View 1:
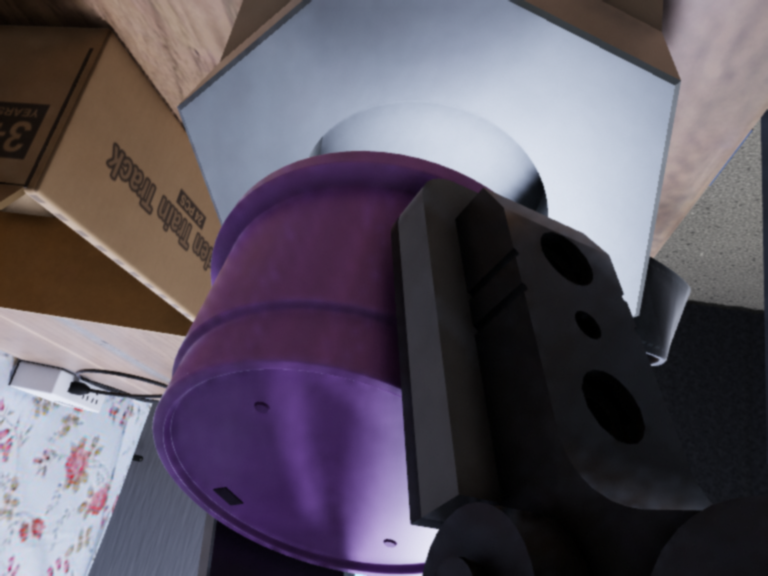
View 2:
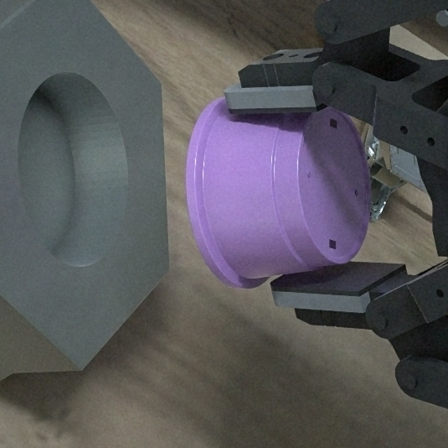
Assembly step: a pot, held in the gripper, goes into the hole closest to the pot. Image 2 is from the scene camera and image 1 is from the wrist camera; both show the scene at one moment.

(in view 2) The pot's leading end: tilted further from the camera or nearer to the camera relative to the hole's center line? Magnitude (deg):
1° nearer
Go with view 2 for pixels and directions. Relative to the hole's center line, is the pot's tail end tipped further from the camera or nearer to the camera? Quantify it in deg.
1° further
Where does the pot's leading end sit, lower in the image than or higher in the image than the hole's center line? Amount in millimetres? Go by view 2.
12 mm lower
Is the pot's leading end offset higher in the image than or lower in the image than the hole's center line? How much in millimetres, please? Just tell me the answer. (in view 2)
12 mm lower
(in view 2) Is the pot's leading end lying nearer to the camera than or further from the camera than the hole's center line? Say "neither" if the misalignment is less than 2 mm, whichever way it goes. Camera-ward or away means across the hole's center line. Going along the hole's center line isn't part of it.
further
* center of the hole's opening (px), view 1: (419, 217)
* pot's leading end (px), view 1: (384, 306)
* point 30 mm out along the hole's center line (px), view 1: (399, 301)
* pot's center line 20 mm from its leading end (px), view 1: (356, 400)
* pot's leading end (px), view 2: (234, 192)
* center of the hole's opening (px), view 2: (74, 169)
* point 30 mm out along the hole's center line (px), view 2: (157, 161)
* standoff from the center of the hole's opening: 49 mm
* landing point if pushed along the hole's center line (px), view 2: (99, 204)
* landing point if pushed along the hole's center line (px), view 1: (424, 158)
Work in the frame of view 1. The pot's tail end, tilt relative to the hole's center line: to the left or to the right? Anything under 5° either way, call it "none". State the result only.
none
